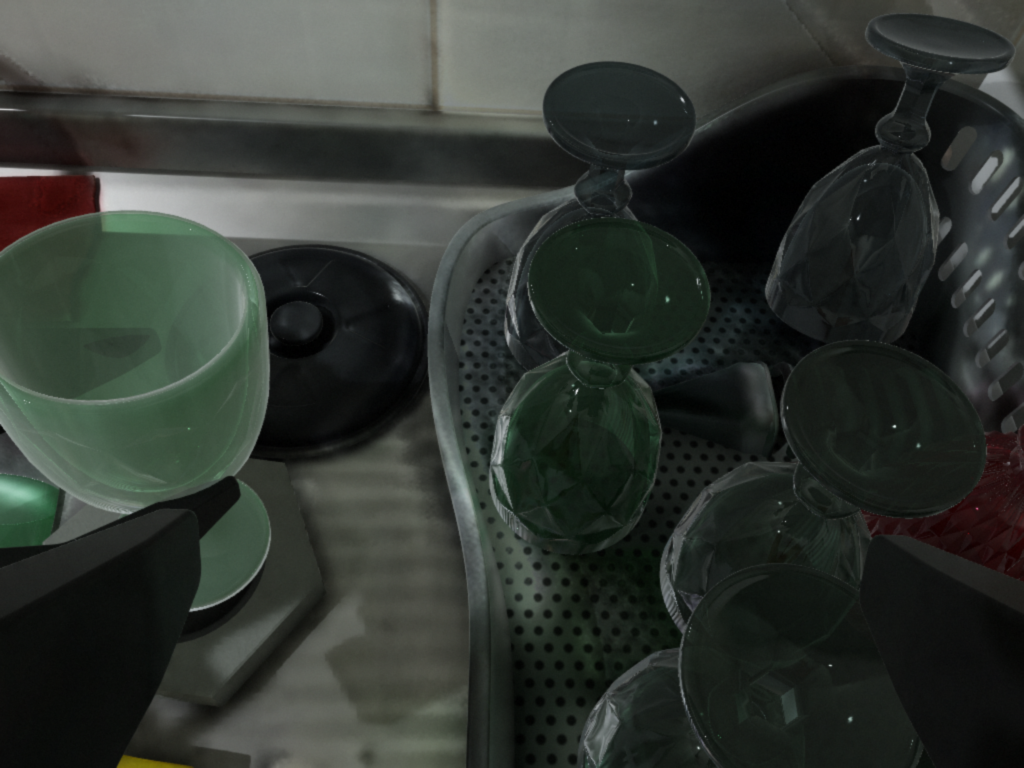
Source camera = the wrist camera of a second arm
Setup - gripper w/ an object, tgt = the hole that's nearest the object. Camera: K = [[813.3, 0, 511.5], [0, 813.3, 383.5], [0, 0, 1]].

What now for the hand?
Swing the object's rear end 5° left and 4° down in the image, pivoting on its leading end. Shift the object 8.2 mm left and 3.9 mm down in the image. Then slide it straight in.
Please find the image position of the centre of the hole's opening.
(181, 560)
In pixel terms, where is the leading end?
(193, 540)
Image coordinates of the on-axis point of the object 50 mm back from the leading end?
(174, 481)
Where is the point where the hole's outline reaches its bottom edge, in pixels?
(163, 637)
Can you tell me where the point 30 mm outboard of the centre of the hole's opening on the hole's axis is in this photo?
(161, 533)
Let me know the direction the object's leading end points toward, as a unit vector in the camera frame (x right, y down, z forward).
[-0.15, 0.61, 0.78]
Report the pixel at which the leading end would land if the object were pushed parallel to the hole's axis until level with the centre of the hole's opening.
(201, 552)
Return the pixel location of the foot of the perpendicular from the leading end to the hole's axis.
(172, 548)
